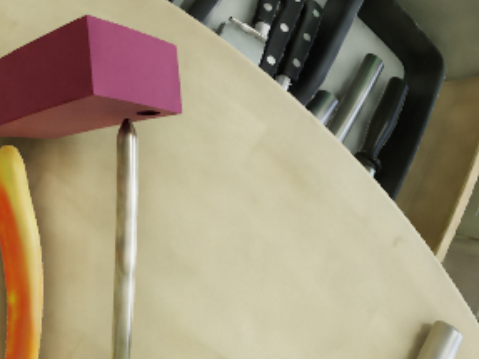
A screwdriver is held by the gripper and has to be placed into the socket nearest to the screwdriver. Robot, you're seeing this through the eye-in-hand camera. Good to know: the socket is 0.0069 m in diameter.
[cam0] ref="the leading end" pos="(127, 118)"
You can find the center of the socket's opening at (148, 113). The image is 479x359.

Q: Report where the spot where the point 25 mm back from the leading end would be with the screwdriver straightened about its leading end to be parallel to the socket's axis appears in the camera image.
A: (131, 205)
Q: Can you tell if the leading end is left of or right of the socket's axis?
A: Left
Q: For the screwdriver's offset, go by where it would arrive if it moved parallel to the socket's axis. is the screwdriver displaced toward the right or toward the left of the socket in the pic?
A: toward the left
